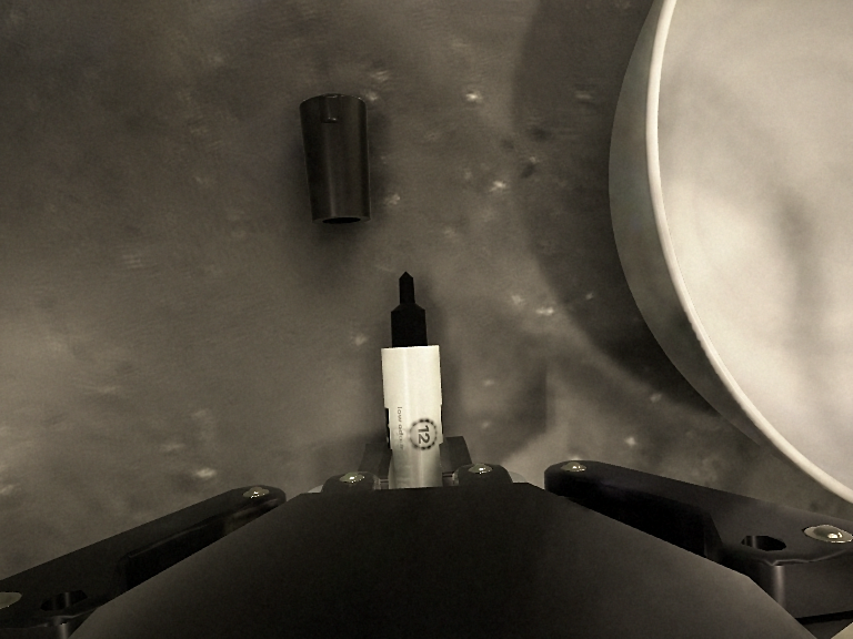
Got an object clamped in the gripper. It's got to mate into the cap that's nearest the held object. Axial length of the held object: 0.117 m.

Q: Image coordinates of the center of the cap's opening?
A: [341, 220]
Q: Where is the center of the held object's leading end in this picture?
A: [405, 271]
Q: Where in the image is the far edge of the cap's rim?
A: [342, 223]
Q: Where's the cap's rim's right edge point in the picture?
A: [361, 219]
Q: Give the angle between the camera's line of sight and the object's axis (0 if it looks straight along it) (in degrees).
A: 83 degrees
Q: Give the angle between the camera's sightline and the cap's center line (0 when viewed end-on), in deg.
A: 81 degrees
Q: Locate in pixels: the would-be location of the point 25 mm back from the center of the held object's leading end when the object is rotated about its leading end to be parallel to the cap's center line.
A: [412, 361]
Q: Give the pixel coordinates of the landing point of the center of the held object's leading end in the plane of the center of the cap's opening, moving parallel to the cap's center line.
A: [401, 216]
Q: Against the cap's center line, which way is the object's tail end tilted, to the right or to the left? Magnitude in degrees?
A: left, 1 degree
